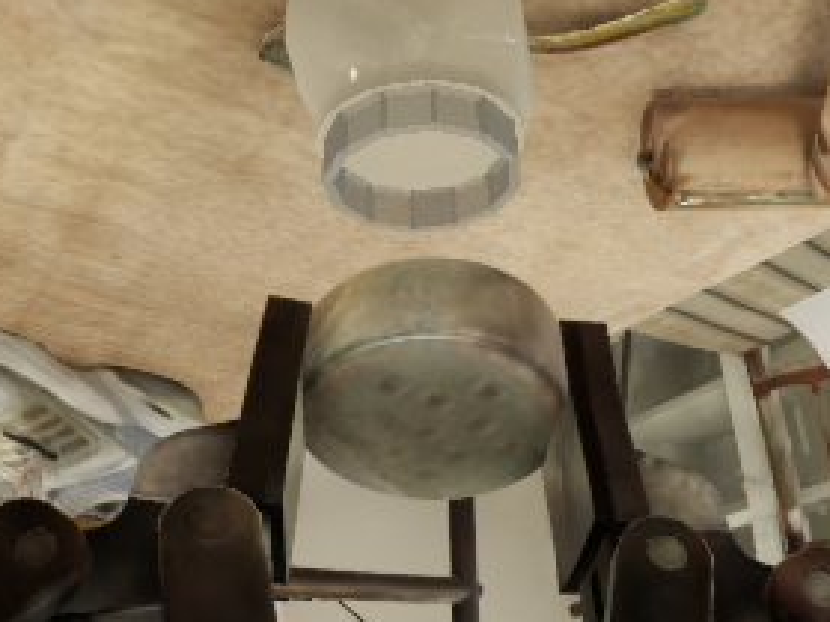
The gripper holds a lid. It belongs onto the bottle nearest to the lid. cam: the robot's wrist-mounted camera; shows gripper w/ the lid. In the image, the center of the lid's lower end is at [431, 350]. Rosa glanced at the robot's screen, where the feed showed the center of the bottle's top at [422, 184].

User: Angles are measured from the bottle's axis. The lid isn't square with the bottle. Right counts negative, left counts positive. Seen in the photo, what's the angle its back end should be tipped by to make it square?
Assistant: -3°

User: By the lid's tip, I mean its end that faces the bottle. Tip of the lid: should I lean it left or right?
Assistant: Left.

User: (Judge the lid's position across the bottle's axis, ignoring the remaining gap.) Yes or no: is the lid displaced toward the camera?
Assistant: Yes

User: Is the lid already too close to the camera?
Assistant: Yes

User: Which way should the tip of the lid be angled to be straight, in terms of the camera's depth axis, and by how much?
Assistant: Toward the camera, 22°

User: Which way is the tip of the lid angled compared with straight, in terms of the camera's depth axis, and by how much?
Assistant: Away from the camera, 22°

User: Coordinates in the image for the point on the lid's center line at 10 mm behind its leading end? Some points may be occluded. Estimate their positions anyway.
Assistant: [431, 398]

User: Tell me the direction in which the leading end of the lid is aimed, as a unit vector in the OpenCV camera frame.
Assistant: [-0.02, -0.59, 0.80]

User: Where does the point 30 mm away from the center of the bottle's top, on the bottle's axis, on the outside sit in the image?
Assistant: [431, 341]

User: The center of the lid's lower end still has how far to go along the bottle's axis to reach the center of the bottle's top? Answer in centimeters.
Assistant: 3.22 cm

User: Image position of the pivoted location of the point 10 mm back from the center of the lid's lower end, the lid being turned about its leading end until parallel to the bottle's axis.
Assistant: [435, 410]

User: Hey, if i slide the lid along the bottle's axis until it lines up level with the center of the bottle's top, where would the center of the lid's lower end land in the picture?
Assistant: [422, 179]

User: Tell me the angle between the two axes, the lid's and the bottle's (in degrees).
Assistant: 22
